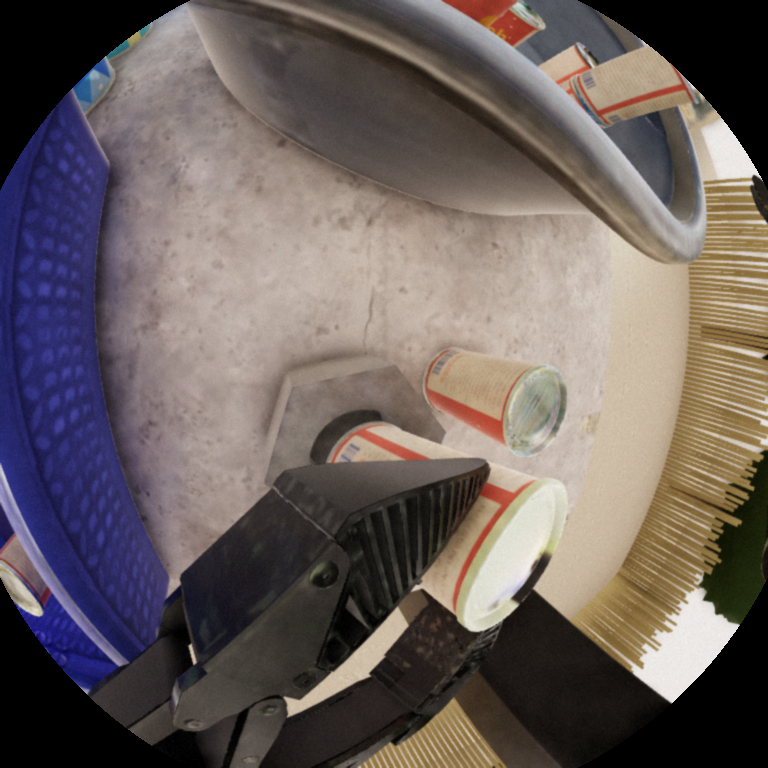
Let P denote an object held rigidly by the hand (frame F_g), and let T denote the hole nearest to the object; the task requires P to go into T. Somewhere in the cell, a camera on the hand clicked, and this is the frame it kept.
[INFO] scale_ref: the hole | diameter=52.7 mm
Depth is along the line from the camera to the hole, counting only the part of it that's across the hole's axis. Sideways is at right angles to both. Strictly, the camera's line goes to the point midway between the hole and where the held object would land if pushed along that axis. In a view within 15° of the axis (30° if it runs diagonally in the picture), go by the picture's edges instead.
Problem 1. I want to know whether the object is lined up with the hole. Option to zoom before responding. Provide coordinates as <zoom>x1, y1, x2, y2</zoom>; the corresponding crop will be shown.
<zoom>270, 370, 590, 690</zoom>
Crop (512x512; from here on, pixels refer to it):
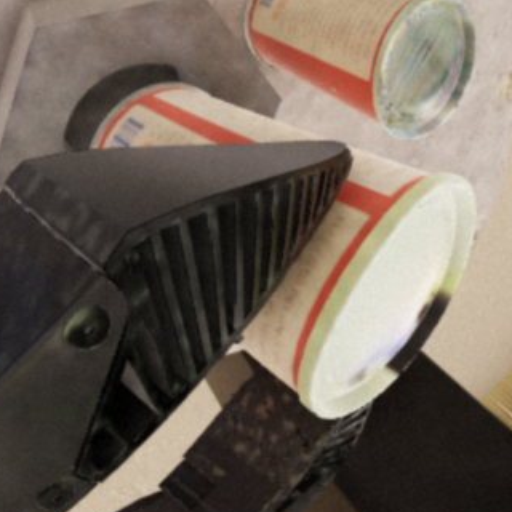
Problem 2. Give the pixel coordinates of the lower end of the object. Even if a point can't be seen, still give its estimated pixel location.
(162, 161)
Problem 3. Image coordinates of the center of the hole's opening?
(145, 142)
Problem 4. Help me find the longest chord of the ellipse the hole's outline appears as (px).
164
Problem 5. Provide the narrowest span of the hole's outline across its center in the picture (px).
141
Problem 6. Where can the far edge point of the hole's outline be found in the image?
(182, 195)
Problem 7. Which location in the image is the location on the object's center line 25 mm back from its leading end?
(209, 192)
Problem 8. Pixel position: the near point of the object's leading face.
(121, 100)
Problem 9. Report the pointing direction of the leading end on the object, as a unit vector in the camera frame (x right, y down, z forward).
[-0.53, -0.09, 0.84]
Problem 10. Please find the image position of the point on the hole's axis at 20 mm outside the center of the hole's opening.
(166, 172)
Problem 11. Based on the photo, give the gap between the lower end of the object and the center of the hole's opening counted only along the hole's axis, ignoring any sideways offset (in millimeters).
8
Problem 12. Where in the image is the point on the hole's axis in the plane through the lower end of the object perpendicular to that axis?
(153, 153)
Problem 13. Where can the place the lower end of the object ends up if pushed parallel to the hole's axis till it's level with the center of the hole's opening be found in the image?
(154, 150)
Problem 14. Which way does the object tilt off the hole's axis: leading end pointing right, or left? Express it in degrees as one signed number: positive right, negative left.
-13
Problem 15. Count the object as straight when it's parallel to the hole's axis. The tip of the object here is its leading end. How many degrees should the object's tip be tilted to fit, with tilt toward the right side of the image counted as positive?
13°
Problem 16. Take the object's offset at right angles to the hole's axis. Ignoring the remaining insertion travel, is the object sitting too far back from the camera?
Yes.
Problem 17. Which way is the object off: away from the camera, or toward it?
away
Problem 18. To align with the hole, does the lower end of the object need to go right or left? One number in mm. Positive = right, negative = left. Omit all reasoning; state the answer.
-1
